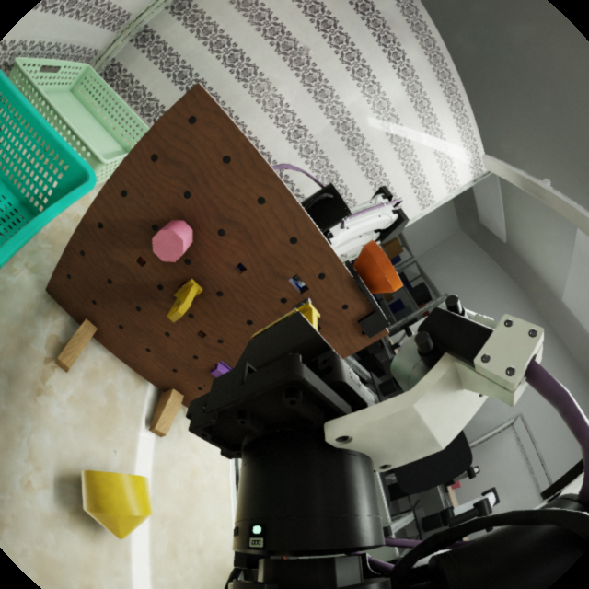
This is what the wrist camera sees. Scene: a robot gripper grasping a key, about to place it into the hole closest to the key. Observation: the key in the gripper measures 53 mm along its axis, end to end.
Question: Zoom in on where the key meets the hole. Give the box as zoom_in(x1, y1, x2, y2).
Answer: zoom_in(260, 250, 360, 350)
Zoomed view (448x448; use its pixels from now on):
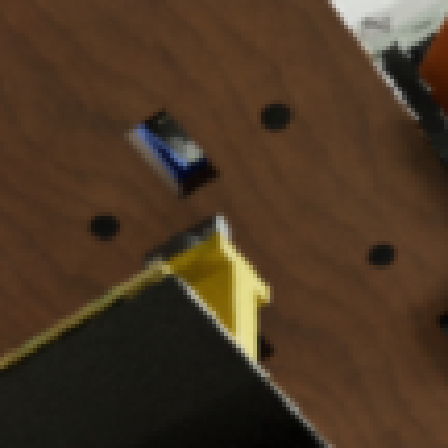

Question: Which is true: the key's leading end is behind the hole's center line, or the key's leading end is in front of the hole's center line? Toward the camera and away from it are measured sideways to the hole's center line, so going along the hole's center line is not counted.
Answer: behind

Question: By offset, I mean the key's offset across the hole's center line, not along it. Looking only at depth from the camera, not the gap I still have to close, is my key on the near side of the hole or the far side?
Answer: It's on the far side.

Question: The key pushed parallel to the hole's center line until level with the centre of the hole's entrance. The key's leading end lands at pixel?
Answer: [177, 175]

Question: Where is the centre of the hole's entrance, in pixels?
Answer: [173, 155]

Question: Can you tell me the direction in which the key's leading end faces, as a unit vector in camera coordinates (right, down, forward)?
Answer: [0.04, -0.55, 0.83]

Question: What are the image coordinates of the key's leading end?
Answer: [185, 240]

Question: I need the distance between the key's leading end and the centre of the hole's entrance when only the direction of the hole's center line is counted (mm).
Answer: 22

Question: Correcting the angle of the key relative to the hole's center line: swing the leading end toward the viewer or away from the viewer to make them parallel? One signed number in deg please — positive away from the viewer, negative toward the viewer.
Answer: 1

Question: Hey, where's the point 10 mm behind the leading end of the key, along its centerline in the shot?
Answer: [184, 275]
